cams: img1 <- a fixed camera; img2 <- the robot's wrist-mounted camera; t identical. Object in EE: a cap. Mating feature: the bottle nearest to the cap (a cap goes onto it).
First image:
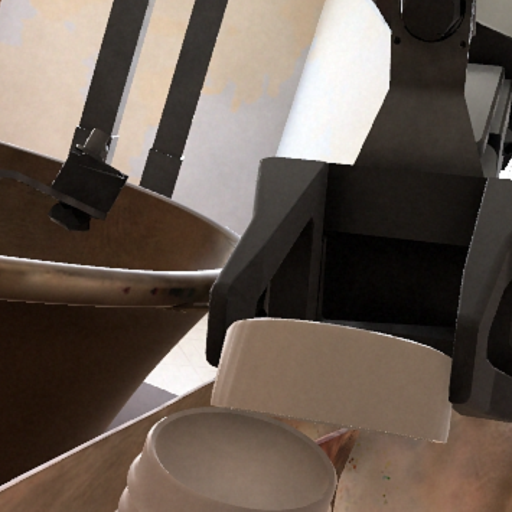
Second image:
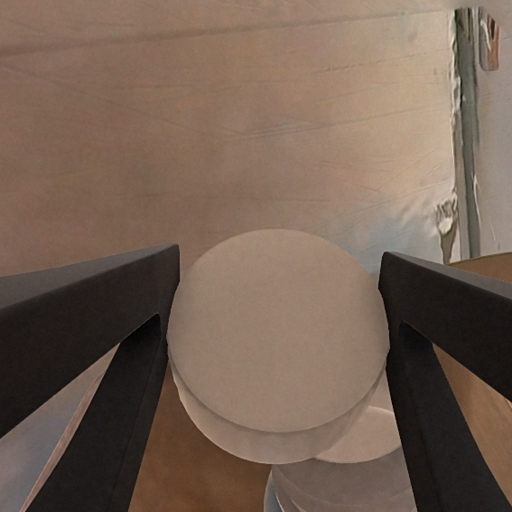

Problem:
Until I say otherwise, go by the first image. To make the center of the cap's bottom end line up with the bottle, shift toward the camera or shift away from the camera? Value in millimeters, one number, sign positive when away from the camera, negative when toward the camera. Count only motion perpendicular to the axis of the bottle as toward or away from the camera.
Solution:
3.6

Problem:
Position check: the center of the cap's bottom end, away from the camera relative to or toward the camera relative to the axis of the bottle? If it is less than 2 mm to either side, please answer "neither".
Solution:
toward

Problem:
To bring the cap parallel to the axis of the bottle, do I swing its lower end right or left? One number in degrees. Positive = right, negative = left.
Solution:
-8

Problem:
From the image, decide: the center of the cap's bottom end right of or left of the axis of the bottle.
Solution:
right

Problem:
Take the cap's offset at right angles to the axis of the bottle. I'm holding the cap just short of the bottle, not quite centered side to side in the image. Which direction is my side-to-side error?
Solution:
Rightward.

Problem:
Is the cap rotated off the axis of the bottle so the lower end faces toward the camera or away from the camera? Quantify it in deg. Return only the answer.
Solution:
toward, 25°
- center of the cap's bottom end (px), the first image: (329, 424)
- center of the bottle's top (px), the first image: (246, 452)
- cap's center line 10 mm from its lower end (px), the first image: (339, 366)
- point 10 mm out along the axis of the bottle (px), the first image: (263, 401)
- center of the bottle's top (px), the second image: (346, 386)
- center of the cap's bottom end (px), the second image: (276, 347)
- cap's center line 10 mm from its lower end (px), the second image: (278, 321)
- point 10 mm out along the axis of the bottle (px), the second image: (339, 347)
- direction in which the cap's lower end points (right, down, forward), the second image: [-0.06, 0.77, 0.64]
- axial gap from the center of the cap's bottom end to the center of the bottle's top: 11.2 mm
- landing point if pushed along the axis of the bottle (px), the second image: (286, 390)
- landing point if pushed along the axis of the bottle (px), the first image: (309, 482)
